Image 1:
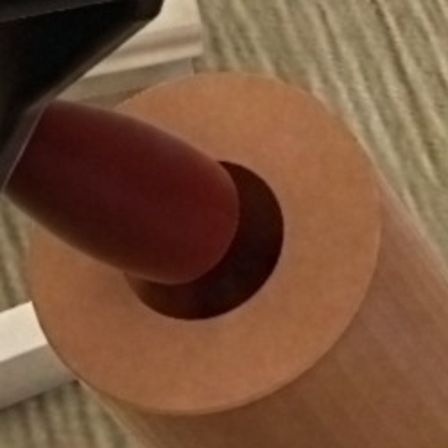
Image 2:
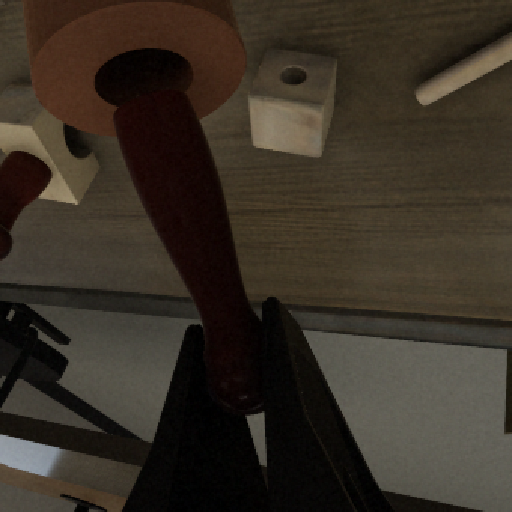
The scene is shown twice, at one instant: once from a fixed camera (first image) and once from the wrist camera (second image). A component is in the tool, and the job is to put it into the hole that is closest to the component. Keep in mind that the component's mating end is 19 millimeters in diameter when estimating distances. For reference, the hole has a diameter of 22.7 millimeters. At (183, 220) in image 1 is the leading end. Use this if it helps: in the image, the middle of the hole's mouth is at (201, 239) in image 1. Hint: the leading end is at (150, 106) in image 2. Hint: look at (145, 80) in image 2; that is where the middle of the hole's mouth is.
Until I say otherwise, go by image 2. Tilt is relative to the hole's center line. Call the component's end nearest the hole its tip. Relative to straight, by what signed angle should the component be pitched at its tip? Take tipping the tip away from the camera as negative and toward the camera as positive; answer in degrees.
-13°

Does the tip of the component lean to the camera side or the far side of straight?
It leans to the camera side, by 13°.

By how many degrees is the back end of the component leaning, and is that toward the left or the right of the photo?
8°, toward the right.

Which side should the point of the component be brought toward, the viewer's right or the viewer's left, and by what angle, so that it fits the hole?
The viewer's right, 8°

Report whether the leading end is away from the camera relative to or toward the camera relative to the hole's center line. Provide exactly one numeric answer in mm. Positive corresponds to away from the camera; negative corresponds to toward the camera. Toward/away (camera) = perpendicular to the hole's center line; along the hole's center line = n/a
0.4
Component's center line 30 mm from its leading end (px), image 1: (60, 159)
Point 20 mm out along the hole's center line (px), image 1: (154, 181)
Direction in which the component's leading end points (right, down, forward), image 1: [0.50, 0.23, 0.83]
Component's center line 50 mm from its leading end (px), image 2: (224, 315)
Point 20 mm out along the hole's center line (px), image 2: (160, 155)
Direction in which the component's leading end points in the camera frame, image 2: [-0.35, -0.93, 0.13]
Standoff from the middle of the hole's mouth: 6.8 mm
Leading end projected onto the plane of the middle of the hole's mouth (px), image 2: (145, 81)
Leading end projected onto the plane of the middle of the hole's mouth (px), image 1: (198, 239)
